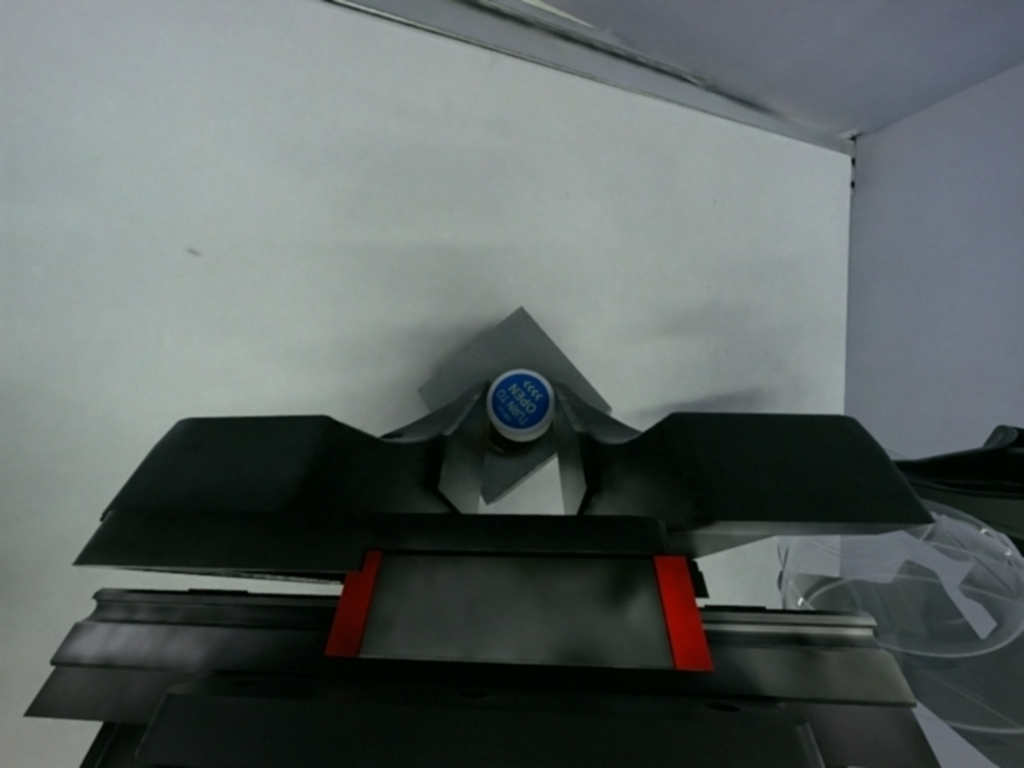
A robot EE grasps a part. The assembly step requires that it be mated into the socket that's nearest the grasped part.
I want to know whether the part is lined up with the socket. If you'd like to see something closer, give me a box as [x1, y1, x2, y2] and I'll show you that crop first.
[440, 340, 640, 540]
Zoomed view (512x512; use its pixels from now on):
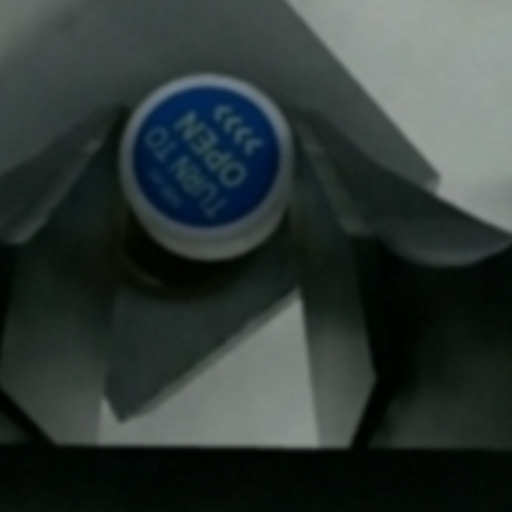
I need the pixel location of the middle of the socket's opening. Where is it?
(176, 205)
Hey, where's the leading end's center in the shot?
(209, 178)
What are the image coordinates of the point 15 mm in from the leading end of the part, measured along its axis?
(206, 156)
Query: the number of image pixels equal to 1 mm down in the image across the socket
4.7
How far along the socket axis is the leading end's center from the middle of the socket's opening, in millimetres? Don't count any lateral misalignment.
19 mm
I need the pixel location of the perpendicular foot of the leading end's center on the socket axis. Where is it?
(150, 191)
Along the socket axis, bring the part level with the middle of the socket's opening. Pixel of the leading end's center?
(230, 193)
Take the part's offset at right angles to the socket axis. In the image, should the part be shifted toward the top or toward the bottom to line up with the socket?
Toward the bottom
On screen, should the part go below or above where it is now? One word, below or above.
below
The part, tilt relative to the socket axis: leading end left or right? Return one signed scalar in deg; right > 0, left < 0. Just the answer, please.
-10.6
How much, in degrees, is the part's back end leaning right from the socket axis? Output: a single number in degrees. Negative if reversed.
10.6
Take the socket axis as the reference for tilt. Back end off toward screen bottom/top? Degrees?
Toward screen top, 4.4°
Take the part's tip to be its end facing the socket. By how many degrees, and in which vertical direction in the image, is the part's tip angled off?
4.4° down
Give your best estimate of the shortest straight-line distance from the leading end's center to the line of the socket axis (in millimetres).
12 mm
